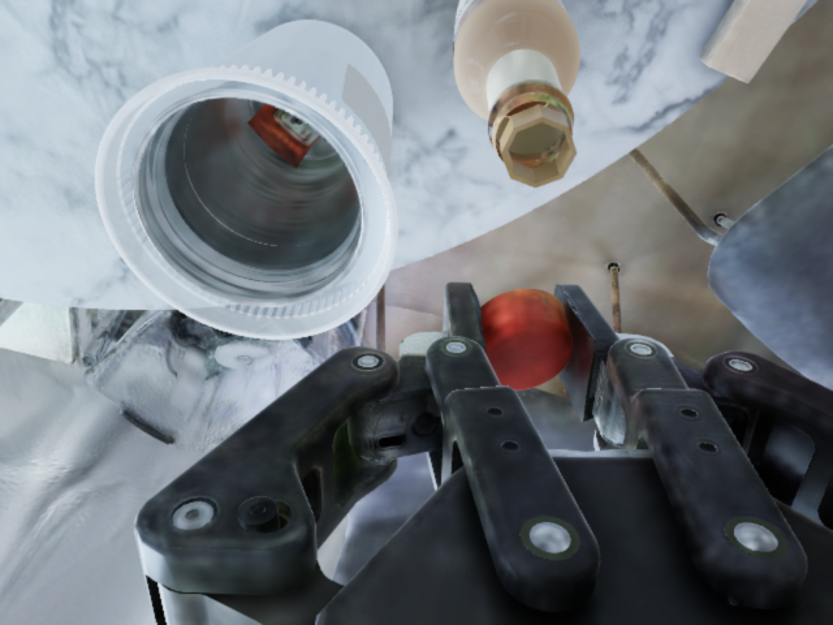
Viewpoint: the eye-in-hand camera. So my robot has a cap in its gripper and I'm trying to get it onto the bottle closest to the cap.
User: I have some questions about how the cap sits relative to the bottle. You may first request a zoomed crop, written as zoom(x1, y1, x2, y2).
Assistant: zoom(350, 40, 730, 420)
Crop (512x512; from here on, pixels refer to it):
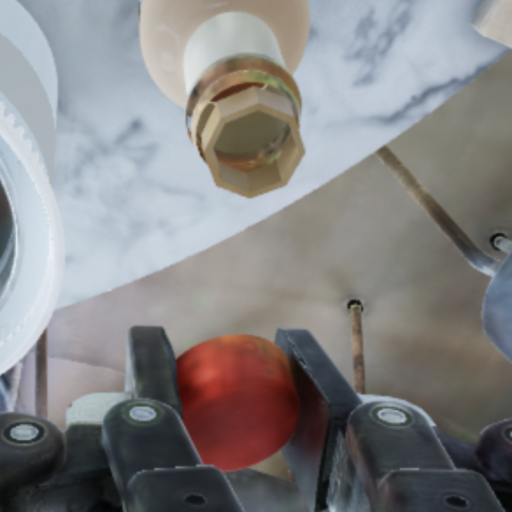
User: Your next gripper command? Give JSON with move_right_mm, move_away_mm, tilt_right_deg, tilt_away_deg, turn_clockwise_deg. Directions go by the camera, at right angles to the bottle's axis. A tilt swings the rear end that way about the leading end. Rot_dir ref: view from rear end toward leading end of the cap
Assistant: {"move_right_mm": 13.2, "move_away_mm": -29.1, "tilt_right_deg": -6, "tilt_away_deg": -2, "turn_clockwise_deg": 0}
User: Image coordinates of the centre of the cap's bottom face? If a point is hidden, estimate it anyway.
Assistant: [224, 383]
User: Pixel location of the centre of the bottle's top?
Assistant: [254, 152]
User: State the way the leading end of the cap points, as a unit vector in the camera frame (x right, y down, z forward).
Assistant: [-0.05, -0.62, 0.78]
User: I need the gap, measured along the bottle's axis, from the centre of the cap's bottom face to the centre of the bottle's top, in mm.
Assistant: 38.4
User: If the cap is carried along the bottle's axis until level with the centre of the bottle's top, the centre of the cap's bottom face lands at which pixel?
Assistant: [213, 278]
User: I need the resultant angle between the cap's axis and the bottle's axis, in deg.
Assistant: 6
